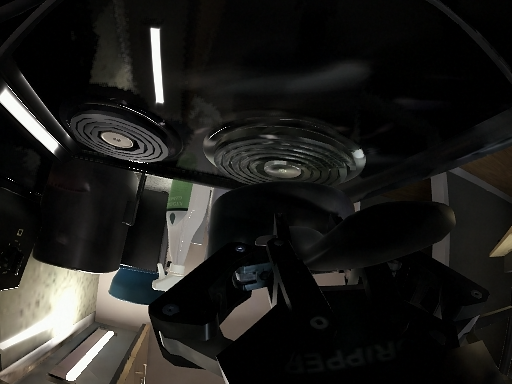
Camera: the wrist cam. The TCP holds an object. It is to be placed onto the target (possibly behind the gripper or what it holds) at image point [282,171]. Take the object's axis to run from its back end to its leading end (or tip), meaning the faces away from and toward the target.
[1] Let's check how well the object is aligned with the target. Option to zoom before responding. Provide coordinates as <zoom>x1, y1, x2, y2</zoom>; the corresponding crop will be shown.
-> <zoom>150, 60, 410, 320</zoom>
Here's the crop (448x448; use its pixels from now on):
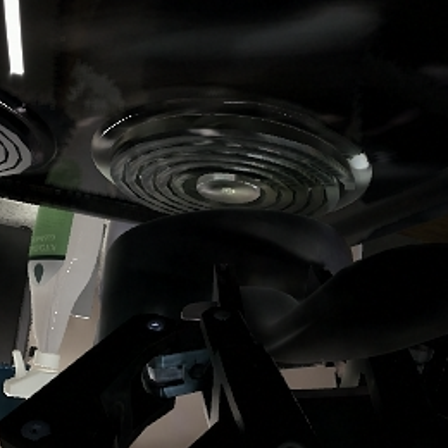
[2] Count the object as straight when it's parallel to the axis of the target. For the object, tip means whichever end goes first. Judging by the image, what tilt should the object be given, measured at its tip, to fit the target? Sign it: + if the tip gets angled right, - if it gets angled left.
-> 7°
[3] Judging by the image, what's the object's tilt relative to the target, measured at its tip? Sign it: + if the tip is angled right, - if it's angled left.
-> -7°
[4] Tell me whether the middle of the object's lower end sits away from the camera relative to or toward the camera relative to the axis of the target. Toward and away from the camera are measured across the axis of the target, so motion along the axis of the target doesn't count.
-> away
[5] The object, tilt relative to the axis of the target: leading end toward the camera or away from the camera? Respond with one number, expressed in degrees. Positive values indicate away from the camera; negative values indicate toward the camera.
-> 6
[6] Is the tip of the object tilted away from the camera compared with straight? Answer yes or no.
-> yes
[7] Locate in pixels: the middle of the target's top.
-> [229, 191]
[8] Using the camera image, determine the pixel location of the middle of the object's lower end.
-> [228, 251]
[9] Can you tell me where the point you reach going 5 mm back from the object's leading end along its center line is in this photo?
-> [228, 257]
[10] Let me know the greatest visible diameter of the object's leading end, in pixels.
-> 223 px
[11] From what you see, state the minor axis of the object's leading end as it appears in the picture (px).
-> 74 px
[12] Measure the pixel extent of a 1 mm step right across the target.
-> 1.3
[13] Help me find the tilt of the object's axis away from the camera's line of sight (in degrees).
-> 72°
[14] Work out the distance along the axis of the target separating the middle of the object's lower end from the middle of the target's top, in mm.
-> 43.4 mm
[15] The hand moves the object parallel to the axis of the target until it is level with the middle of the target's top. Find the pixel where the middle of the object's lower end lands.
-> [234, 198]
